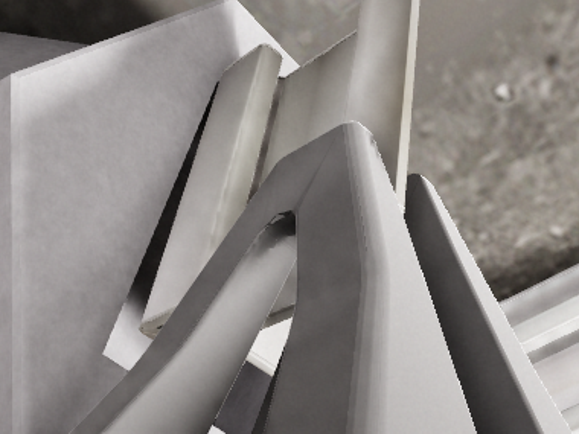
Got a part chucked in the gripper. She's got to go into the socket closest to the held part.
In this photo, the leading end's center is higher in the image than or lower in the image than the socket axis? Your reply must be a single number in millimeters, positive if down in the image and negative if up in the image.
-2.4
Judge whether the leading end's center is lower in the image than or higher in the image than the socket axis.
Higher
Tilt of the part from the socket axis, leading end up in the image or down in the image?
Down
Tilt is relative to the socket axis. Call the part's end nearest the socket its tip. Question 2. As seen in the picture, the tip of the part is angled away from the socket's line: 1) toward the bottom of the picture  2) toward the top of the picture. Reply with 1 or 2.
1
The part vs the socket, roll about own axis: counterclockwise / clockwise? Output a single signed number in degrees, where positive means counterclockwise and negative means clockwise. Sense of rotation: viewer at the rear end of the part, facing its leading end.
0
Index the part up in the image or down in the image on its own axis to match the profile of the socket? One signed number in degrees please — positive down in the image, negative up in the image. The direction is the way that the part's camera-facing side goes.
0
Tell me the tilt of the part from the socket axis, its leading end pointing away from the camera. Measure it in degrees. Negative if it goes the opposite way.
-1
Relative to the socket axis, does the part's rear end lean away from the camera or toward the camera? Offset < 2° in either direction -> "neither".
neither
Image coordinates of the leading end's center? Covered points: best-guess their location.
(282, 256)
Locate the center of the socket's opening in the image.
(259, 275)
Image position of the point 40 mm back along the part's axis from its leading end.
(465, 169)
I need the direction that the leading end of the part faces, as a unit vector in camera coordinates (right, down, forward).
[-0.70, 0.41, 0.58]
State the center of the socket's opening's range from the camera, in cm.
15.4 cm
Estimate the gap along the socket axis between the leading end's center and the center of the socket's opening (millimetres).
6.4 mm
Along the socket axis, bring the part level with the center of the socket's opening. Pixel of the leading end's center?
(256, 262)
